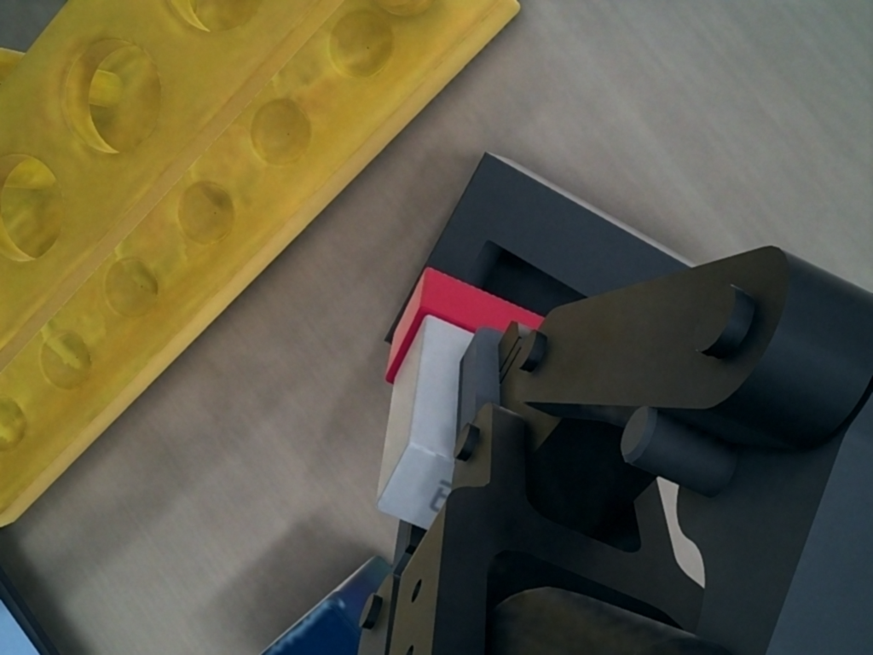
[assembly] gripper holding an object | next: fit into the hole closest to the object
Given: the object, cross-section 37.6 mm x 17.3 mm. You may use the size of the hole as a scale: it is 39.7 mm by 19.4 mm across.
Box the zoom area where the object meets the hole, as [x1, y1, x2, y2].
[330, 110, 730, 510]
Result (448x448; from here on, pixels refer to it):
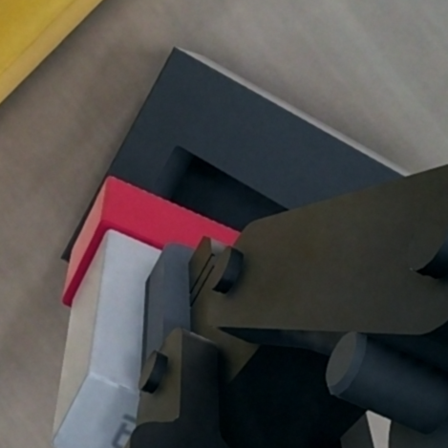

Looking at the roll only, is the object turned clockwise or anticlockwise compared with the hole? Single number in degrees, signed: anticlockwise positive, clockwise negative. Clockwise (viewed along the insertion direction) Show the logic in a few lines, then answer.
Across its leading end, its midline runs from (89, 213) to (270, 292)
Matched to the hole, that would run from (90, 210) to (269, 294)
So it's rolled about 2° anticlockwise
Answer: 2

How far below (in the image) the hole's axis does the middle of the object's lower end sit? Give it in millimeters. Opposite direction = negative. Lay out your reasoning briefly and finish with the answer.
Leading end at (181, 253), hole at (234, 231)
Gap along the axis ≈ 26.4 mm
Pushed straight in, it lands at (209, 239)
Its miss has a component of 8.6 px toward the bottom of the picture
Scale that way ≈ 4.75 px/mm
Offset = 8.6 / 4.75 = 1.8 mm
Answer: 1.8

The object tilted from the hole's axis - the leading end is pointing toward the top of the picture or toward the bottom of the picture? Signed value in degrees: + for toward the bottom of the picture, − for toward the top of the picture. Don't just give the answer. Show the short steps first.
Leading end at (181, 253)
10 mm back along its center line: (181, 276)
If it were straight, that would be at (168, 259)
The difference has a component of 17.5 px toward the bottom of the picture
At about 5.57 px/mm, that's 17.5 / 5.57 = 3.1 mm
Its tail end leans asin(3.1 / 10) = 18° that way, so its leading end points toward the top of the picture
Answer: -18

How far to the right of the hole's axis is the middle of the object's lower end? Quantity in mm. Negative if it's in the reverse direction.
-5.3

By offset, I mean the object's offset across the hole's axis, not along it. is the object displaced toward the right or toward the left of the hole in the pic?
toward the left

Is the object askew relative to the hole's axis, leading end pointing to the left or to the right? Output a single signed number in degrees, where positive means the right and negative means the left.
-13

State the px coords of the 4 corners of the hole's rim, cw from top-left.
(176, 144), (342, 240), (293, 320), (132, 223)

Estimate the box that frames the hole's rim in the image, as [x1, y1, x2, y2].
[132, 144, 342, 320]

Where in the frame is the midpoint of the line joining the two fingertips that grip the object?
(188, 357)

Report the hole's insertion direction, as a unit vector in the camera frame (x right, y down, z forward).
[0.28, -0.10, 0.95]

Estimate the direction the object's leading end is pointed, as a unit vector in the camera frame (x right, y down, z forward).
[0.04, -0.41, 0.91]
